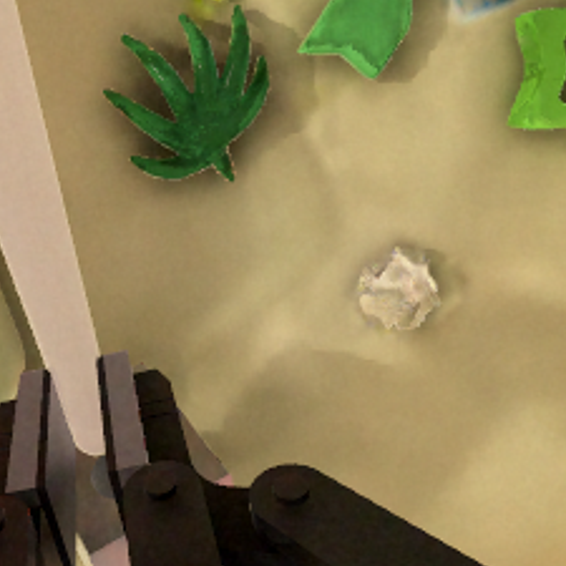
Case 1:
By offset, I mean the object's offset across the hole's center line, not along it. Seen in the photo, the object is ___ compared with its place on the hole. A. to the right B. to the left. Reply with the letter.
B
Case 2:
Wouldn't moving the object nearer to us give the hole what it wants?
No
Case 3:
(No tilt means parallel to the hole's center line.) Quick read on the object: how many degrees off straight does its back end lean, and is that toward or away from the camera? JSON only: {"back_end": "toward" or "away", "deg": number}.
{"back_end": "away", "deg": 12}
